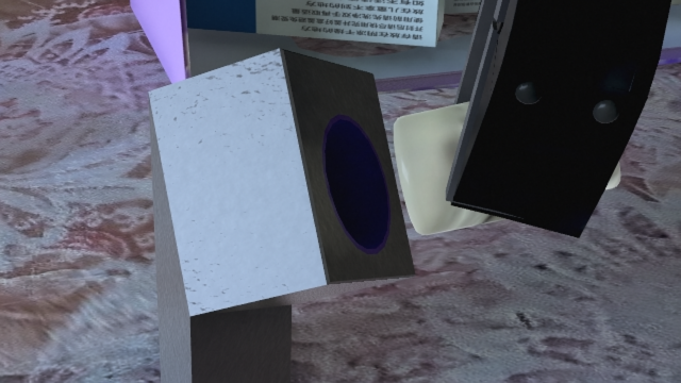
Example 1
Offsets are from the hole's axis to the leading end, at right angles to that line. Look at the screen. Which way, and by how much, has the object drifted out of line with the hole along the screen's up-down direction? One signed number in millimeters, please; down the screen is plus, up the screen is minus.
+1.3 mm
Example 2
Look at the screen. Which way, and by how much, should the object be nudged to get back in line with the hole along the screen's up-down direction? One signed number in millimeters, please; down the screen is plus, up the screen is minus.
-1.3 mm
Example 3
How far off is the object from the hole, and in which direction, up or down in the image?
1.3 mm down
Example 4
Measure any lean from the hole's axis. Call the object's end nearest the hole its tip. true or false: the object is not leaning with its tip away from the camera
true
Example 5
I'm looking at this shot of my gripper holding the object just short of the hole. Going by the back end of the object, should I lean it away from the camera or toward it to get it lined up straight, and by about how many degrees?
Toward the camera, 16°
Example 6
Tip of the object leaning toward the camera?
Yes
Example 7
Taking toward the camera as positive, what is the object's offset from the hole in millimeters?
1.3 mm
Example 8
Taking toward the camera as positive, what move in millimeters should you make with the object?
-1.3 mm
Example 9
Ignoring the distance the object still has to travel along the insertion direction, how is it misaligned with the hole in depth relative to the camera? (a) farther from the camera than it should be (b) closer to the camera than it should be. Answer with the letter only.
b
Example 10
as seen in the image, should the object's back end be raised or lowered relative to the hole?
it should be raised.
